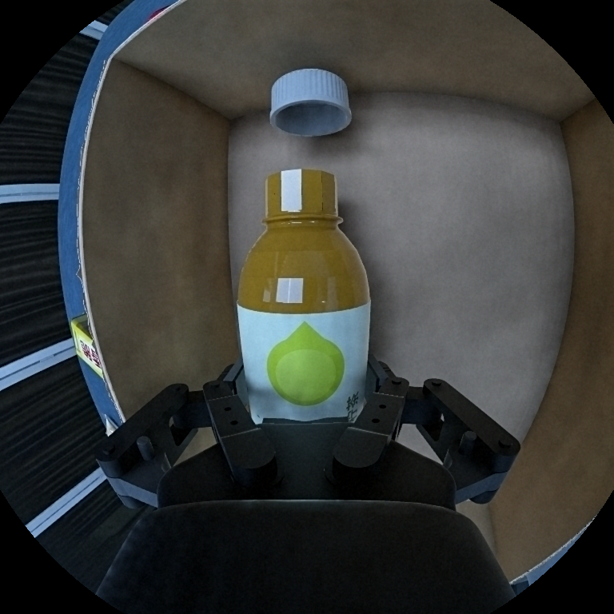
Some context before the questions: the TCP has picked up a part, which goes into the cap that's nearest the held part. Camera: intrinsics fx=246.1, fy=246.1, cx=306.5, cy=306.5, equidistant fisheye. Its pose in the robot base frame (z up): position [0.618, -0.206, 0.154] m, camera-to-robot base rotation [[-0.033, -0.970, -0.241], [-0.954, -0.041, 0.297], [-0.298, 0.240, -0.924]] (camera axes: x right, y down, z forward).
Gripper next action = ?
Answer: Shift the part 6.0 mm right and 3.0 mm closer to the camera. Then slide it straight in.
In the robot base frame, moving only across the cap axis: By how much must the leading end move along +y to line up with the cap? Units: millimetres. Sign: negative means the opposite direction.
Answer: -6.6
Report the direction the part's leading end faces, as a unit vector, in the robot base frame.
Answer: [1.00, -0.01, -0.01]
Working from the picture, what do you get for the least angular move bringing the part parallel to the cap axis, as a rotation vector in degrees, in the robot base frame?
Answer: [0, -1, 0]
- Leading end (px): [301, 179]
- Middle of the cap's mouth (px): [310, 120]
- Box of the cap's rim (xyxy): [274, 102, 347, 135]
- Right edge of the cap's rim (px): [347, 120]
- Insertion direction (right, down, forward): [-0.03, -0.97, -0.24]
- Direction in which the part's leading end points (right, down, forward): [-0.02, -0.97, -0.23]
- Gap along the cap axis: 33.1 mm
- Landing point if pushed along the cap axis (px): [299, 123]
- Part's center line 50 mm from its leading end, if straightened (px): [304, 278]
